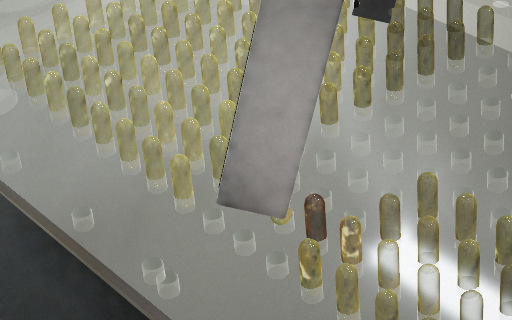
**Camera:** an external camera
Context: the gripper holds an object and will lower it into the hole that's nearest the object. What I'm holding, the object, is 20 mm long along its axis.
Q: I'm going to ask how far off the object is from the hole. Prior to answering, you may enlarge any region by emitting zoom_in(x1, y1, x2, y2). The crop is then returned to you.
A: zoom_in(220, 180, 320, 280)
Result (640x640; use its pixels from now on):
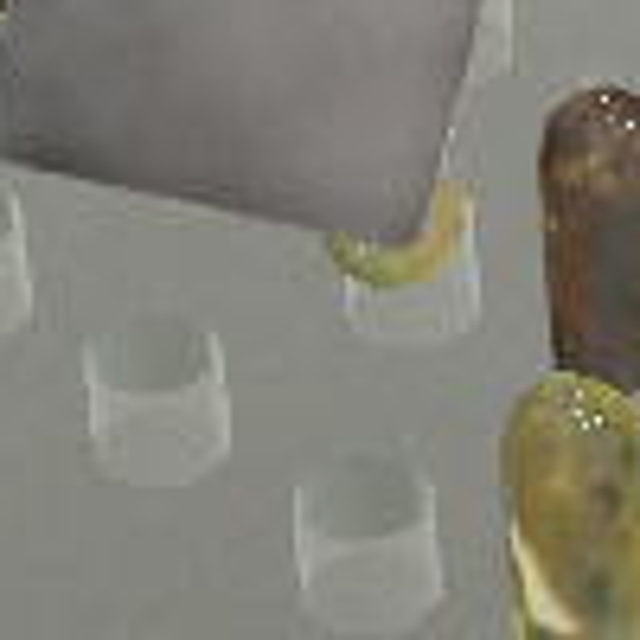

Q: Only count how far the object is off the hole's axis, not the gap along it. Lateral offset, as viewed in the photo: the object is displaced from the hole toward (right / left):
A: Right

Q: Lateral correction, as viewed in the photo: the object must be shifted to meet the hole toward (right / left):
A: Left

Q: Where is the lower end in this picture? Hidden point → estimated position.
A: (392, 276)

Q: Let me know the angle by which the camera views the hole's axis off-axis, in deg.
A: 52°

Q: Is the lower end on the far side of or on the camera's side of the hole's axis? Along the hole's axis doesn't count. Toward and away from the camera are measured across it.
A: Camera's side

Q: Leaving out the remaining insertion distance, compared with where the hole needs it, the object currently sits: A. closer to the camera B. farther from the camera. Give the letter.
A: A

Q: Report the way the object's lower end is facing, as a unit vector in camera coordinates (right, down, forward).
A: [0.11, 0.83, 0.54]

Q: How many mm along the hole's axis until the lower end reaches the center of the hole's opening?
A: 13 mm

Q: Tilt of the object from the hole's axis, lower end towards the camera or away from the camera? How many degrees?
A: 0°

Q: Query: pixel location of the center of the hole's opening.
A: (362, 498)

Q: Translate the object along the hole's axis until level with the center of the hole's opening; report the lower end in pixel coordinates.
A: (412, 506)
